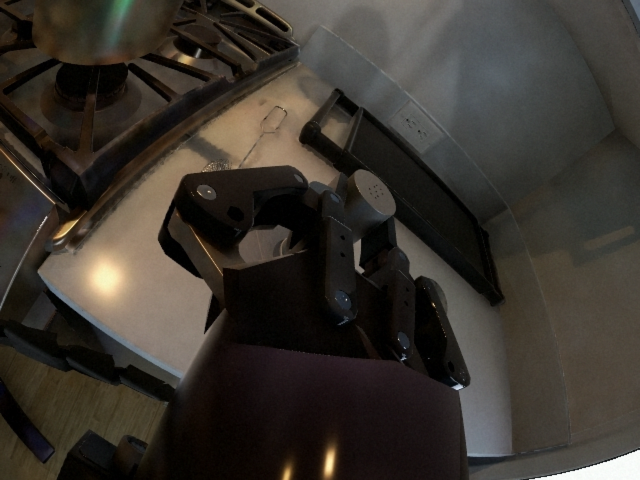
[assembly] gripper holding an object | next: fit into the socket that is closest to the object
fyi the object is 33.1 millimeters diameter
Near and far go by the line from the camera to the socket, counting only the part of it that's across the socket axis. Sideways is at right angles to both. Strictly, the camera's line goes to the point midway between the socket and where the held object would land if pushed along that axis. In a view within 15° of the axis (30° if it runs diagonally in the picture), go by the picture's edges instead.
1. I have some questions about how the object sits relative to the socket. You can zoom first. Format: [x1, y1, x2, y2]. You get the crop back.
[250, 140, 420, 310]
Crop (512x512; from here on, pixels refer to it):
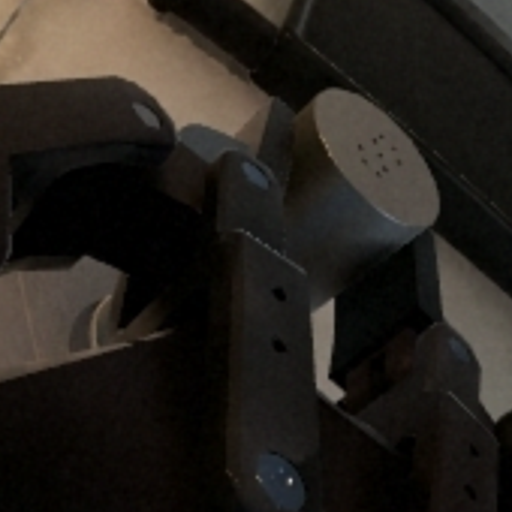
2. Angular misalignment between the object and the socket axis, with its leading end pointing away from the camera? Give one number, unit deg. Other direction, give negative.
-1
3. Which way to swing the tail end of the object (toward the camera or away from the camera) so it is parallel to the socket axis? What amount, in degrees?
toward, 1°
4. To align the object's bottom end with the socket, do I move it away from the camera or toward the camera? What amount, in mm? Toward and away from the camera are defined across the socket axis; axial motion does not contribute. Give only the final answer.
toward, 3 mm
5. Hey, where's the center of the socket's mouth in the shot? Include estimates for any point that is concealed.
(134, 362)
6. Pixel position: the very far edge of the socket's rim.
(174, 328)
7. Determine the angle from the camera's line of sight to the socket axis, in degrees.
42°
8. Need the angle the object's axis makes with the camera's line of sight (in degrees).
44°
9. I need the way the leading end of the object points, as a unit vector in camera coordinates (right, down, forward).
[-0.58, 0.49, 0.65]
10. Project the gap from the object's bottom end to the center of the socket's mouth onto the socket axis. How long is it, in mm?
3 mm
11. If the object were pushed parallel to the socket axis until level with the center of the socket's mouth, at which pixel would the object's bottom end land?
(142, 356)
